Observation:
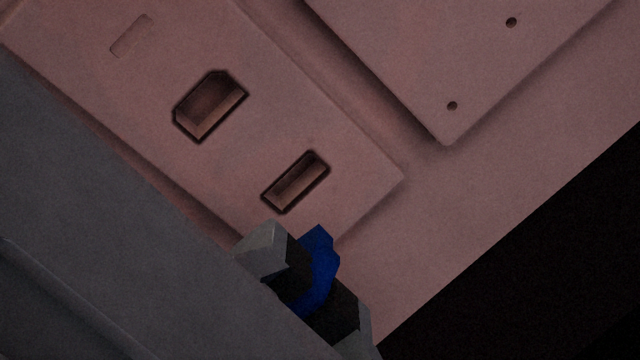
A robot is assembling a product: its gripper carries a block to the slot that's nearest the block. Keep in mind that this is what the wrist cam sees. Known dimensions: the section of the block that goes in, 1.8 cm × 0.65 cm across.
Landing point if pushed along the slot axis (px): [288, 203]

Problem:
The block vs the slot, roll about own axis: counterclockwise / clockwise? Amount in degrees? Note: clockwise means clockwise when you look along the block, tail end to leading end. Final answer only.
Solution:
Clockwise, 2°
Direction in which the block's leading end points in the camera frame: [0.03, -0.46, 0.88]

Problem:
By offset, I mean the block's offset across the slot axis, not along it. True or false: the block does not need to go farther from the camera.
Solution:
True

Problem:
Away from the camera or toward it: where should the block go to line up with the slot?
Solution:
Toward it
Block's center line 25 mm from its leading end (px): [297, 302]
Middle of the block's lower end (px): [302, 248]

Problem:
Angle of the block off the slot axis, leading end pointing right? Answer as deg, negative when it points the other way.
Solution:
13
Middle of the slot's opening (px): [295, 183]
